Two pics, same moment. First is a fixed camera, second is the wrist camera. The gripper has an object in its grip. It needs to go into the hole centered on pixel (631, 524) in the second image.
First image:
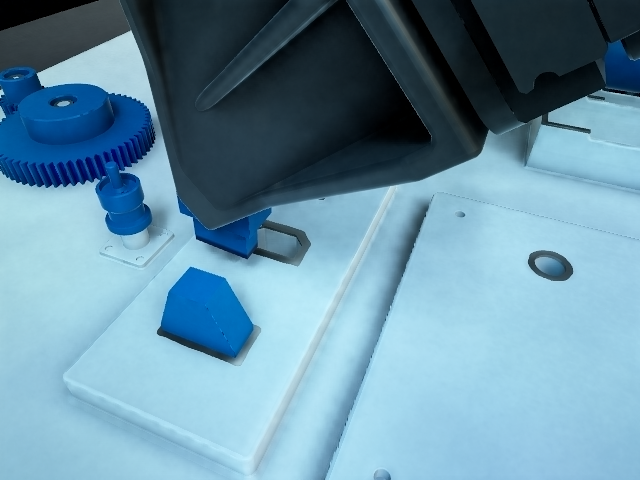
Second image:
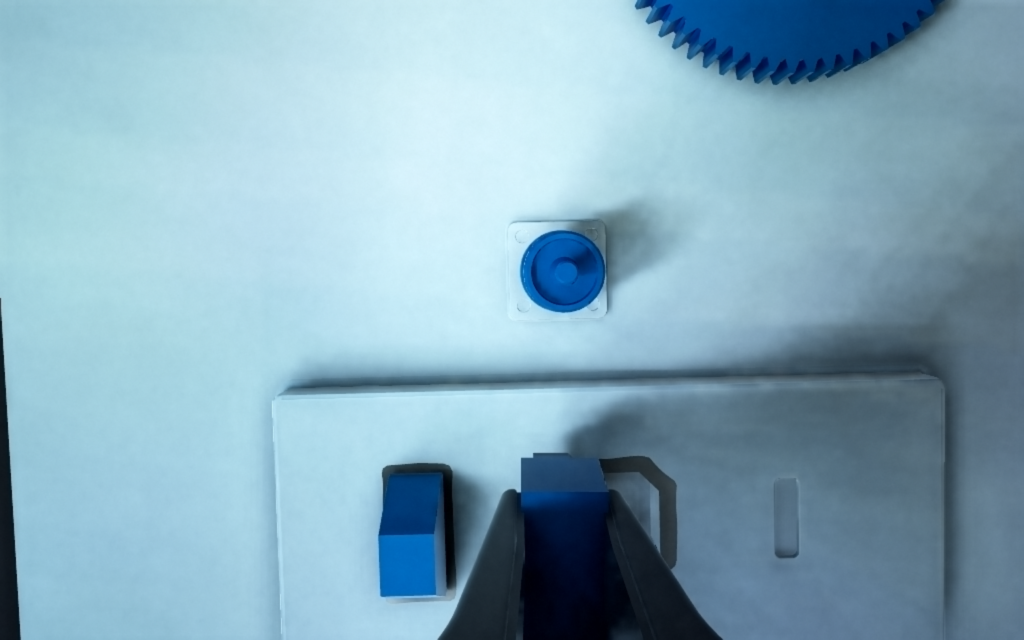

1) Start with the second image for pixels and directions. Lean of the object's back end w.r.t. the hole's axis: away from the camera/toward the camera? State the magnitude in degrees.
Away, 3.6°
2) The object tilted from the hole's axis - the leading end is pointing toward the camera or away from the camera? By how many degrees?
Toward, 3.6°
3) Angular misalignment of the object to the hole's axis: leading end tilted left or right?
Right
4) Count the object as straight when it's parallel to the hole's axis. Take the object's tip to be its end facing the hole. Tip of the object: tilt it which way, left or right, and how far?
1.8° to the left
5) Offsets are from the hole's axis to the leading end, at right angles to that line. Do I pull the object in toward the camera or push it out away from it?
Push it out away from the camera, 10.3 mm.
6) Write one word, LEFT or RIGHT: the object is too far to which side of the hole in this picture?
LEFT
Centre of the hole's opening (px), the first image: (273, 239)
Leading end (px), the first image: (228, 240)
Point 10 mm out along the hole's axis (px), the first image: (271, 214)
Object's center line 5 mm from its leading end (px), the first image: (227, 227)
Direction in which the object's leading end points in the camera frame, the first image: [-0.08, 0.71, 0.70]
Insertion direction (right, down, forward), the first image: [-0.02, 0.74, 0.67]
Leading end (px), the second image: (556, 501)
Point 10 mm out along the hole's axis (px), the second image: (640, 542)
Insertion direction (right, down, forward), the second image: [0.00, -0.06, 1.00]
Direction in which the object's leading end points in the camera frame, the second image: [0.01, -0.13, 0.99]
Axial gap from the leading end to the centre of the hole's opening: 8.5 mm
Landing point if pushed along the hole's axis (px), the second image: (554, 488)
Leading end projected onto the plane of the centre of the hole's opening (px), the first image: (232, 262)
